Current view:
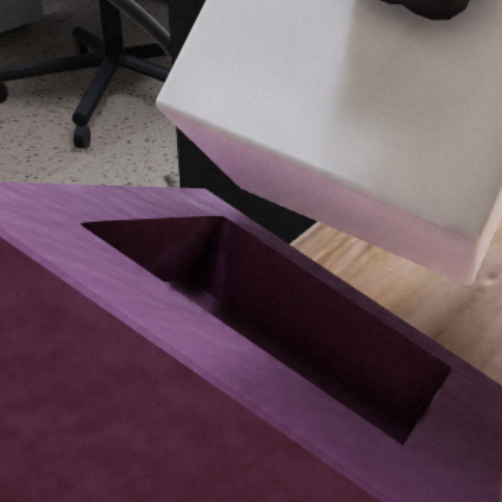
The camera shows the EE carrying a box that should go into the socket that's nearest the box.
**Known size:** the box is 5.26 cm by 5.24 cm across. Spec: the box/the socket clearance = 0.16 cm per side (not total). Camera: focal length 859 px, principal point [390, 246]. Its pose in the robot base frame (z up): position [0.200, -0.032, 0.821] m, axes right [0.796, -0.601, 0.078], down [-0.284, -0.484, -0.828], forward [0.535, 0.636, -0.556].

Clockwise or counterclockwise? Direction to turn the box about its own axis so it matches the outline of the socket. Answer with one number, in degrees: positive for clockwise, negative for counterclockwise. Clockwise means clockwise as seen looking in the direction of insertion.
-1
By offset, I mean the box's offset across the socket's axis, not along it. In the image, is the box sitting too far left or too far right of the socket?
Left
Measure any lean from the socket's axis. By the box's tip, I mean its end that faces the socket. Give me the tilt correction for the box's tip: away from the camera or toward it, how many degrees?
Away from the camera, 16°
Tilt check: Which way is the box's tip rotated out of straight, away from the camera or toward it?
The tip is rotated 16° toward the camera.
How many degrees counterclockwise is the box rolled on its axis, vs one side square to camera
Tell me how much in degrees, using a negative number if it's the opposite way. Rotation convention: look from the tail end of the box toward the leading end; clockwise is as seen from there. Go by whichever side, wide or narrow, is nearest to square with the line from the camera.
-12
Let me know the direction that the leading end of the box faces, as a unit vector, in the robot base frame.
[-0.65, -0.27, -0.71]
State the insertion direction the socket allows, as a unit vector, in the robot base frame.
[-0.58, 0.00, -0.81]
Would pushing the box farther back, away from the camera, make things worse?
Yes
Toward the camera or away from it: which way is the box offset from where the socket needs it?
Away
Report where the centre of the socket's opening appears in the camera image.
[295, 307]
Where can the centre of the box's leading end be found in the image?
[334, 209]
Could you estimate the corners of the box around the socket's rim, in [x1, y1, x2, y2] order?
[76, 215, 452, 449]
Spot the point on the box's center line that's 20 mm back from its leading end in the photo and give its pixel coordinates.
[381, 108]
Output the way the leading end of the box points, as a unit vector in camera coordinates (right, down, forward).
[-0.41, 0.91, -0.13]
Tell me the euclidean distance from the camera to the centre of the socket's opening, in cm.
14.6 cm
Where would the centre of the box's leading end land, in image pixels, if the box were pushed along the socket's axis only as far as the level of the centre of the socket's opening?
[286, 288]
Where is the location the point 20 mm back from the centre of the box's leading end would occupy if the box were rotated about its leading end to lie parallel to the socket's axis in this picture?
[395, 110]
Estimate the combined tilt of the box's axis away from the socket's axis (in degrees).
17
